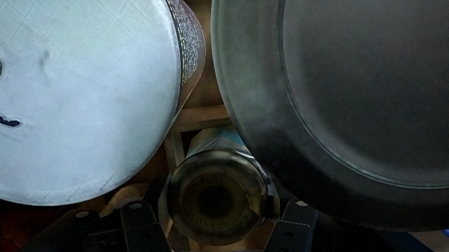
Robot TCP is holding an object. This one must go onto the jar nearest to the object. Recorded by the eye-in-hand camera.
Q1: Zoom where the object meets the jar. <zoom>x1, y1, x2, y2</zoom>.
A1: <zoom>110, 72, 290, 252</zoom>
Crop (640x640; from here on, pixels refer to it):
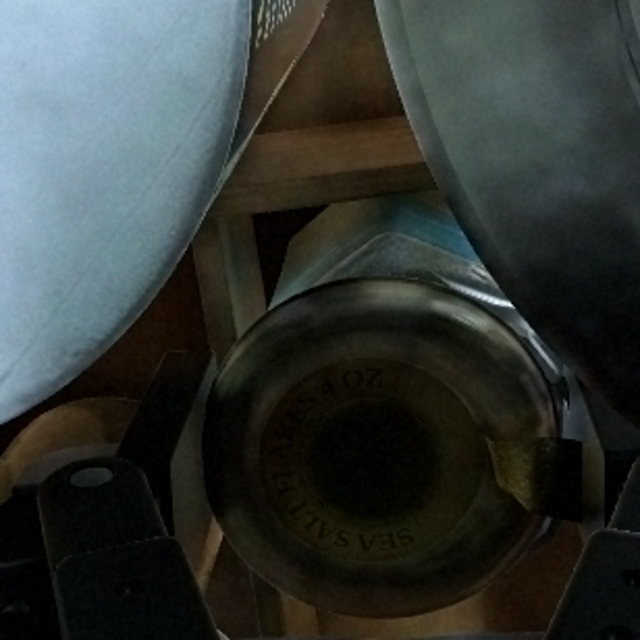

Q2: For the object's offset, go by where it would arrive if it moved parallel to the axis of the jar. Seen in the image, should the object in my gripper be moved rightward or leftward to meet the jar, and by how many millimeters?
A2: Rightward, 7.2 mm

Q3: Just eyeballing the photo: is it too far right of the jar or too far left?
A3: It's too far left.

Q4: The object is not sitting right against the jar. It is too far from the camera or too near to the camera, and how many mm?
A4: Too near to the camera, by 3.3 mm.

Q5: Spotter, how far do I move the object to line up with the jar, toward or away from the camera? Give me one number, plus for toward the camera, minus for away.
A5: -3.3 mm

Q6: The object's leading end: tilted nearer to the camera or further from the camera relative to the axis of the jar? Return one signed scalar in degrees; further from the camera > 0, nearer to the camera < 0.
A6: 0

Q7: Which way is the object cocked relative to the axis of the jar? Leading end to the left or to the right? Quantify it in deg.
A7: 0 deg
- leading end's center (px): [381, 442]
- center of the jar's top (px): [432, 454]
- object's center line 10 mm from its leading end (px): [380, 476]
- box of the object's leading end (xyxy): [203, 274, 558, 599]
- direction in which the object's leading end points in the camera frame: [-0.01, -0.25, 0.97]
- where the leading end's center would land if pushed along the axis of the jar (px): [381, 433]
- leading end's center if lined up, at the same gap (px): [432, 464]
